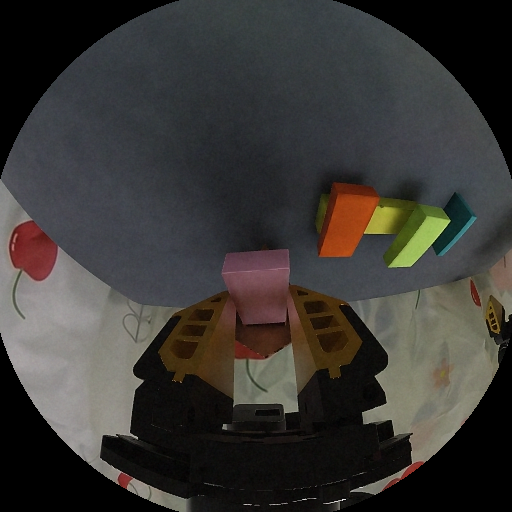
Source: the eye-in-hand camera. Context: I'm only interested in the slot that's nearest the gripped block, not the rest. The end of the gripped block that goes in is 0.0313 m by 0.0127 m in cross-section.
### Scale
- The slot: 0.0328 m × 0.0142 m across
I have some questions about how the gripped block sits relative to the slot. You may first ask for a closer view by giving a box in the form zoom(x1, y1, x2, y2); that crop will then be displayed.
zoom(220, 250, 320, 350)
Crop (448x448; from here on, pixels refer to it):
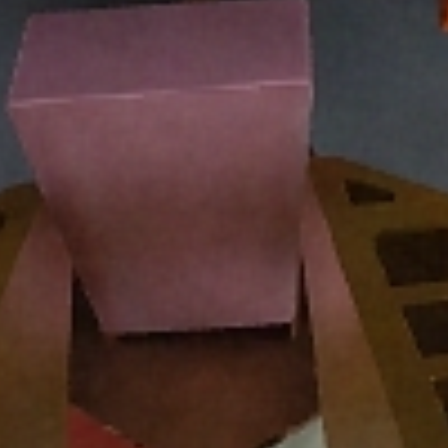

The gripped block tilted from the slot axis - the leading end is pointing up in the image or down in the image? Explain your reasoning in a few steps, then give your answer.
Leading end at [199, 298]
50 mm back along its center line: [172, 117]
If it were straight, that would be at [180, 185]
The difference has a component of 71.9 px up in the image
At about 8.24 px/mm, that's 71.9 / 8.24 = 8.7 mm
Its rear end leans asin(8.7 / 50) = 10° that way, so its leading end points down in the image
Answer: down

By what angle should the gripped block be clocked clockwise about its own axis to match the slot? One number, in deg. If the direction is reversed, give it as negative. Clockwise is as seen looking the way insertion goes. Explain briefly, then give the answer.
Across its leading end, its midline runs from [105, 302] to [294, 292]
Matched to the slot, that would run from [105, 298] to [294, 295]
So it's rolled about 2° counterclockwise
Answer: 2

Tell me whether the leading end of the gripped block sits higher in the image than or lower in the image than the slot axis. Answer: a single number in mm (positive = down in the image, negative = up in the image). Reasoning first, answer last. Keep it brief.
Leading end at [199, 298], slot at [201, 302]
Gap along the axis ≈ 1.7 mm
Pushed straight in, it lands at [200, 300]
Its miss has a component of 1.3 px up in the image
Scale that way ≈ 5.79 px/mm
Offset = 1.3 / 5.79 = 0.2 mm
Answer: -0.2

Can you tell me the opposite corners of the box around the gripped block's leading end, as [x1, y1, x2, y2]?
[104, 258, 297, 336]

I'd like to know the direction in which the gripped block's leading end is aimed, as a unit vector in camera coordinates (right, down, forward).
[0.10, 0.68, 0.73]

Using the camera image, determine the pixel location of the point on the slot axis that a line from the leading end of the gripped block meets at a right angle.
[201, 299]
